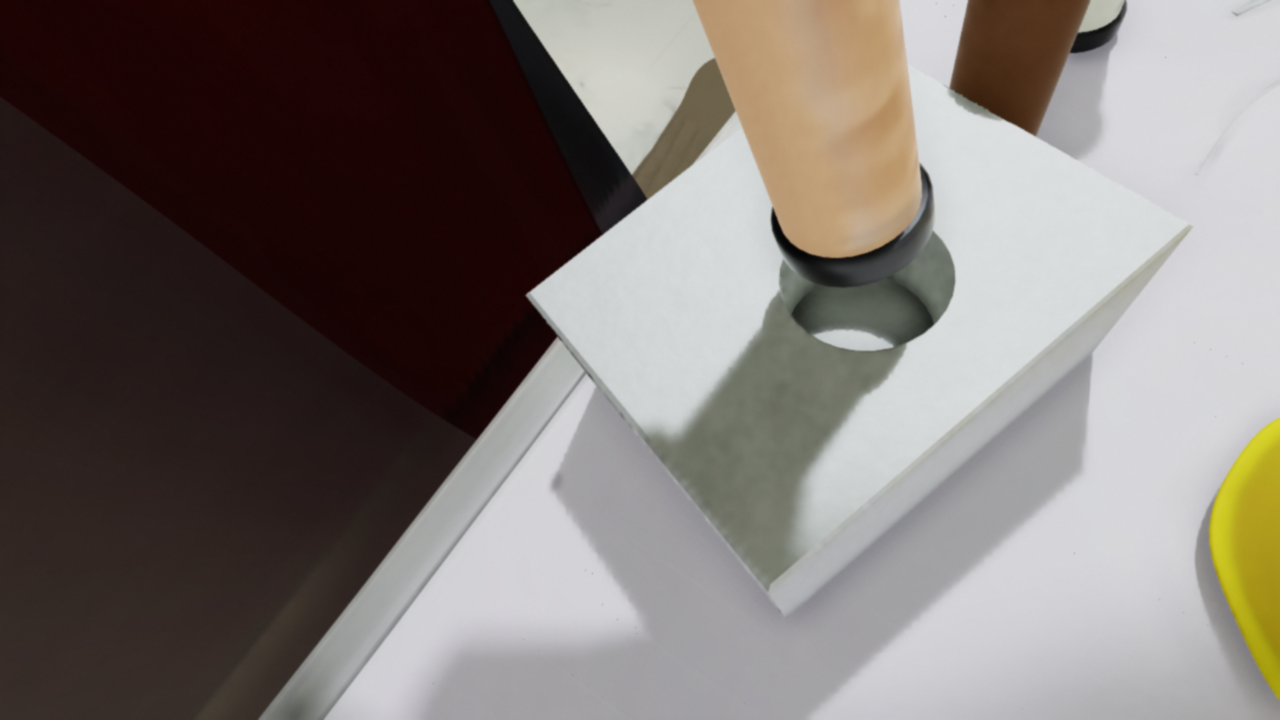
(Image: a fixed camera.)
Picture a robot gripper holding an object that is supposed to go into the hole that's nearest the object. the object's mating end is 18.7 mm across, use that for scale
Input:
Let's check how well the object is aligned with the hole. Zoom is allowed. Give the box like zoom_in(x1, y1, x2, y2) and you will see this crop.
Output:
zoom_in(490, 0, 1050, 560)
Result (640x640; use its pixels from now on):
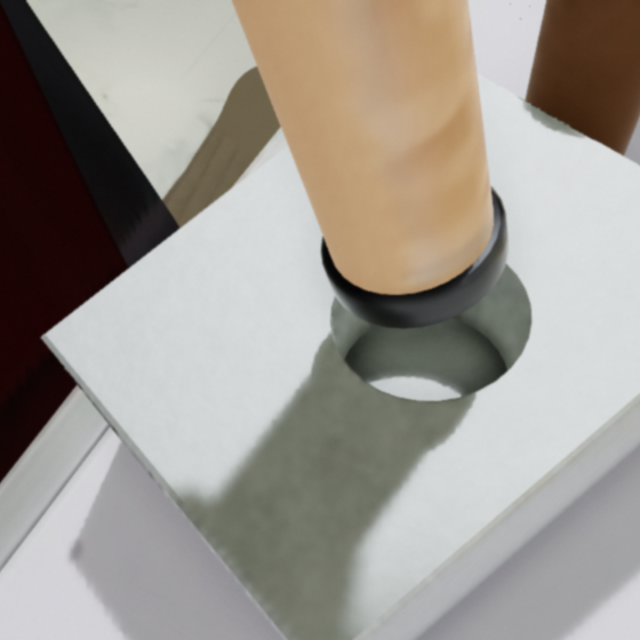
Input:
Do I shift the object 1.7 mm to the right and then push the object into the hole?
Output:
No. Swing the object's tail end 9° to the right and 2° nearer to the camera, pivoting on its bottom. Then make that move, and guide it straight in.
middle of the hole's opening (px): [427, 314]
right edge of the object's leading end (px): [509, 250]
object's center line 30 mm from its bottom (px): [362, 16]
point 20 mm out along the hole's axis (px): [437, 205]
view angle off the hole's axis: 32°
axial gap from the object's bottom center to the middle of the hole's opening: 11.5 mm
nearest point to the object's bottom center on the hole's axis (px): [432, 257]
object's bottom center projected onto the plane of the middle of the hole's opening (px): [412, 316]
